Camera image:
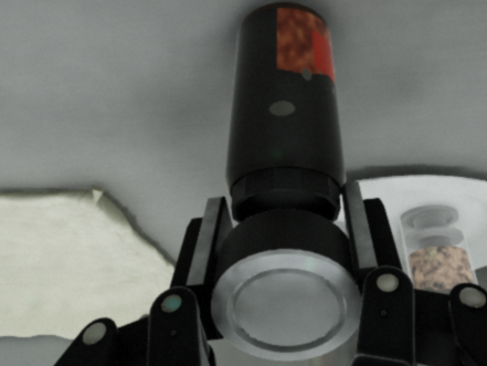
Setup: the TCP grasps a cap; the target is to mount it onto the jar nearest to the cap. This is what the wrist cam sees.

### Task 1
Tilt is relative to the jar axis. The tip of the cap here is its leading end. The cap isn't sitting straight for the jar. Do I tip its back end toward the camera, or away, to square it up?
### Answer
Away
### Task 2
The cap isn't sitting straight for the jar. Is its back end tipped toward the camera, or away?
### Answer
Toward
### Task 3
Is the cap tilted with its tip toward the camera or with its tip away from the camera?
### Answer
It's tilted 25° with its tip away from the camera.
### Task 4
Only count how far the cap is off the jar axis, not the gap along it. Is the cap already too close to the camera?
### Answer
No
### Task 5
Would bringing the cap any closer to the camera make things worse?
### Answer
No
